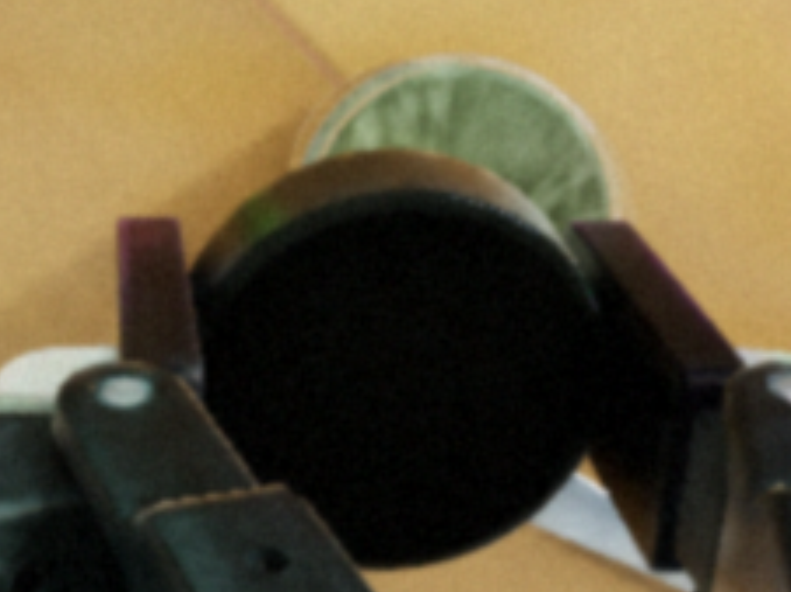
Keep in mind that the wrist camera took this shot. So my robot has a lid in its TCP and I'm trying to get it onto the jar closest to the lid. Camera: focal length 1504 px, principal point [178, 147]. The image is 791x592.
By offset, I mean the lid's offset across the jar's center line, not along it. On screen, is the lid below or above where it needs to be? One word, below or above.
below
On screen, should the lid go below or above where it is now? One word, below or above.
above
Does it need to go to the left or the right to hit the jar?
right
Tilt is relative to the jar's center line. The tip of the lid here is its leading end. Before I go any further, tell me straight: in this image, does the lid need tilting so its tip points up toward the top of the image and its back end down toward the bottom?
No
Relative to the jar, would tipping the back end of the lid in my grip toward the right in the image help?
No
